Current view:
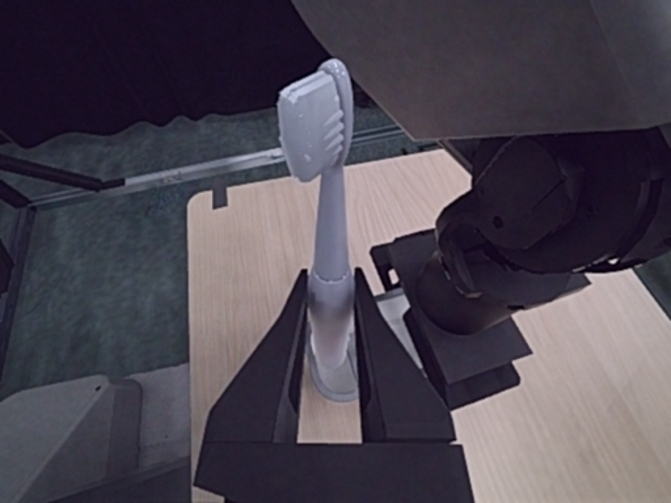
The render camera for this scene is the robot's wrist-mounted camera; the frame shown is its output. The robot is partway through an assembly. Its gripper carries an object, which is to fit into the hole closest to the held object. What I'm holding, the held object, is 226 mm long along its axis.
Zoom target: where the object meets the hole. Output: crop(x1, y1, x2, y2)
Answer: crop(250, 250, 410, 410)
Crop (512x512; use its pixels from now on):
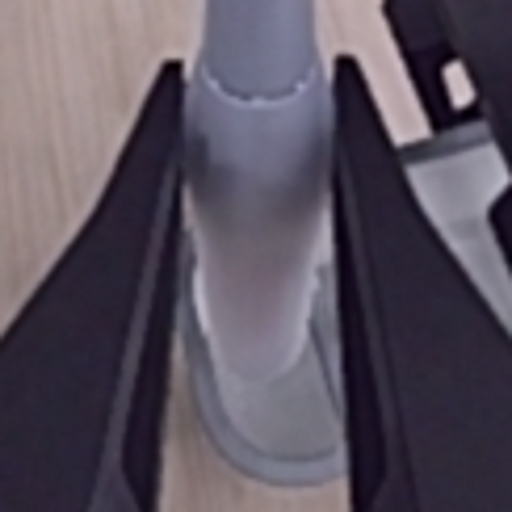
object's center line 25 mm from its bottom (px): (257, 306)
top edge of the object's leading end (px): (257, 287)
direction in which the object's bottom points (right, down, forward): [-0.02, 0.54, 0.84]
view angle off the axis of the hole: 9 deg
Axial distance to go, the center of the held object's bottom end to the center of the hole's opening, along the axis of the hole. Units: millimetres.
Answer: Unclear when looking along the axis: probably 0 to 25 mm. A look from the side would settle it.
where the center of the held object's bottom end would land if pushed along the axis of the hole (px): (257, 340)
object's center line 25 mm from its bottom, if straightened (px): (255, 316)
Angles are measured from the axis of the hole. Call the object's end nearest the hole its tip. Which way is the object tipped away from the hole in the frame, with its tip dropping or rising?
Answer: dropping
